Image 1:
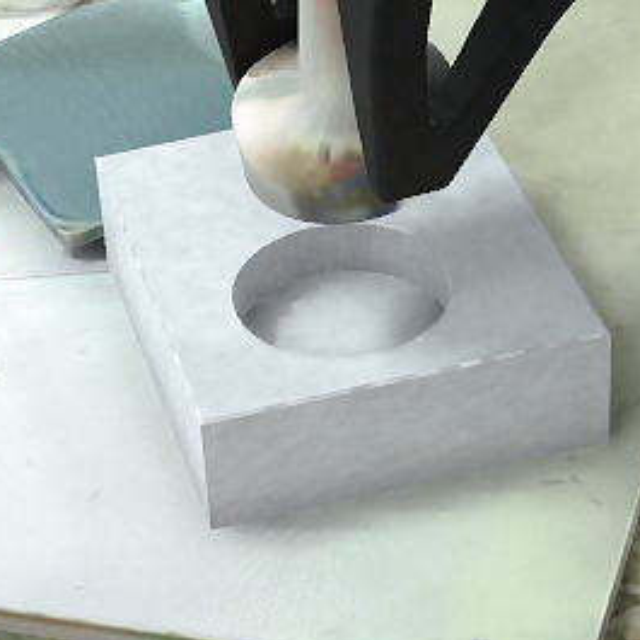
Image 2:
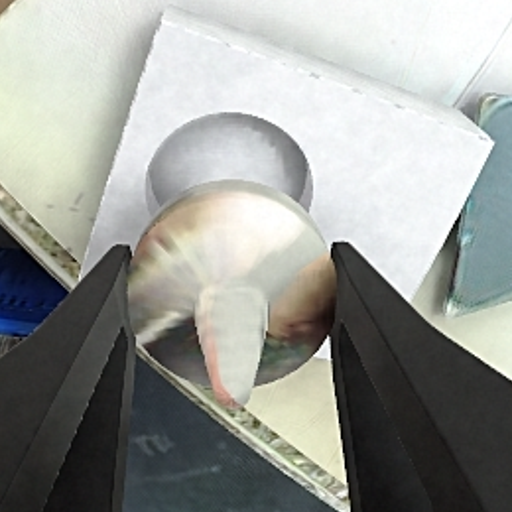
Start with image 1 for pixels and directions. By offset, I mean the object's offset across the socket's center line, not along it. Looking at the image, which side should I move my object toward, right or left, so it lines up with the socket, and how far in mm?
Left, 3.2 mm

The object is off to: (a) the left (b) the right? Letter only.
b

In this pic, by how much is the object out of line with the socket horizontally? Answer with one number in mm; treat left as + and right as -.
-3.2 mm

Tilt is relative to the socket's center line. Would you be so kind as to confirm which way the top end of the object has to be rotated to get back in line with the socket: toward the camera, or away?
Away

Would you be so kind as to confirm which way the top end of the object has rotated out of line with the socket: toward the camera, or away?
Toward

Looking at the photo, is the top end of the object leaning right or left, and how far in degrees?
Left, 6.5°

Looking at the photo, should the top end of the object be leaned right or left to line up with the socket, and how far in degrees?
Right, 6.5°

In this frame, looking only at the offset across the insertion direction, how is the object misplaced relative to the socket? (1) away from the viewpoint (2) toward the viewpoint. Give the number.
1

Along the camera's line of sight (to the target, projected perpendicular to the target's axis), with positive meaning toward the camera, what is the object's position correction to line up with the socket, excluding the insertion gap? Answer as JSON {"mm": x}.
{"mm": 2.3}

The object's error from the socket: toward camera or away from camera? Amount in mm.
Away from camera, 2.3 mm.
